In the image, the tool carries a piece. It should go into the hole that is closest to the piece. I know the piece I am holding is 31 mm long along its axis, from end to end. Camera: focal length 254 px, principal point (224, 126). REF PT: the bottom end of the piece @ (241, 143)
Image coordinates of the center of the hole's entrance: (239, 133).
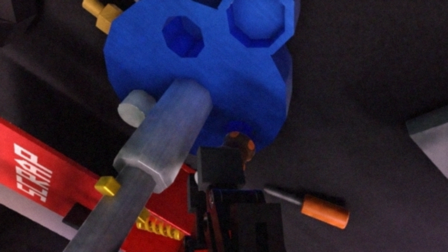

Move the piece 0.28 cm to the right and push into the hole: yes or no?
No. That move goes the wrong way. Swing the piece's rear end 12.4 degrees to the right, pivoting on its leading end. Move the piece 0.28 cm to the left. Then guide it straight in.
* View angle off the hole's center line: 48.3 degrees
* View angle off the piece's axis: 49.8 degrees
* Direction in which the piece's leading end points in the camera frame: [0.49, -0.57, 0.65]
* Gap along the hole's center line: 0.63 cm
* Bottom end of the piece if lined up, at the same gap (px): (236, 141)
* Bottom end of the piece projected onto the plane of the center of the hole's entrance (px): (244, 135)
